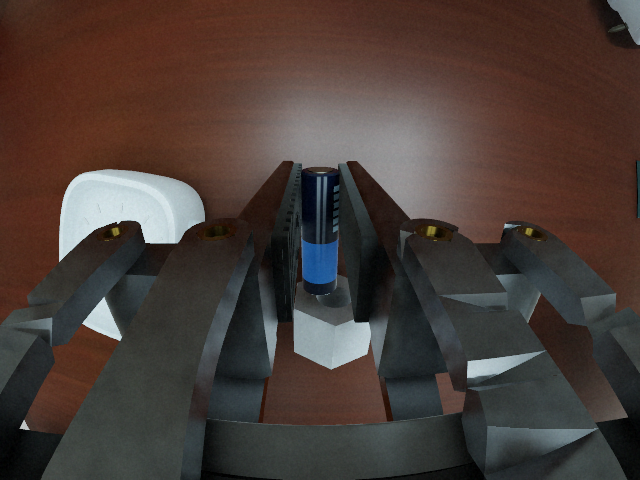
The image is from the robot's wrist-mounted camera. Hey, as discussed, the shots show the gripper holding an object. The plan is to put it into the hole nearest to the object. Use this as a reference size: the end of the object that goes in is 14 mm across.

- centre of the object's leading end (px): (319, 289)
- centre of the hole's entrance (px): (334, 296)
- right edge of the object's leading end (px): (335, 289)
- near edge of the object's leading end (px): (318, 298)
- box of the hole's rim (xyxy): [316, 286, 352, 307]
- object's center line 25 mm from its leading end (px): (319, 234)
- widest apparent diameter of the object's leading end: 31 px
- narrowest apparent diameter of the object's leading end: 18 px
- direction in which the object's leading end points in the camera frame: [-0.01, 0.90, 0.43]
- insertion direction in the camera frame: [-0.04, 0.89, 0.44]
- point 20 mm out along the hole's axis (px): (337, 255)
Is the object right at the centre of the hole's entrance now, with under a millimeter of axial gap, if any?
no
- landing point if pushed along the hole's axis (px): (319, 295)
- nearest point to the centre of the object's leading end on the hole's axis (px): (334, 290)
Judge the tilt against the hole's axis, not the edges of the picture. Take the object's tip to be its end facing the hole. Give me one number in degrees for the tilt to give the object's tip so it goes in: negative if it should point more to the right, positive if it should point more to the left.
+2°
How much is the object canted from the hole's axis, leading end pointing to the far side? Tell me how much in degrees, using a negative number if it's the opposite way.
-1
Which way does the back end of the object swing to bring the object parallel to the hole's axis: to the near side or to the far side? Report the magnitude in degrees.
1° to the near side
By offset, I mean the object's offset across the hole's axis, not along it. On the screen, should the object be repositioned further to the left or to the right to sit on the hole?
It should be repositioned further to the right.
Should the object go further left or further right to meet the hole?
right
